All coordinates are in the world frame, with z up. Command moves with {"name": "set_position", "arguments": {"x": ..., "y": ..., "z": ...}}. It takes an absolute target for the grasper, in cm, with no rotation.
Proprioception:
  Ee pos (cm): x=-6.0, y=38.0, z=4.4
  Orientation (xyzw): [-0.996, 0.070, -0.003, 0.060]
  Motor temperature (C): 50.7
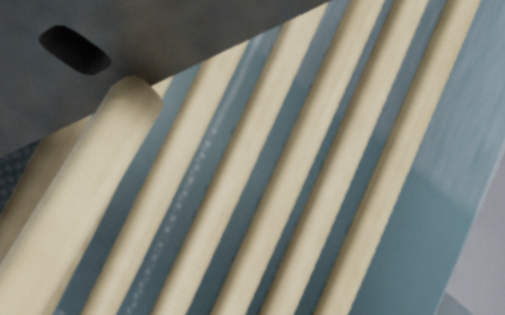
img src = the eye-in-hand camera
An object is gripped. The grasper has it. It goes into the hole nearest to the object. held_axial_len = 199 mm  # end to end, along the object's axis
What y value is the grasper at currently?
38.0 cm
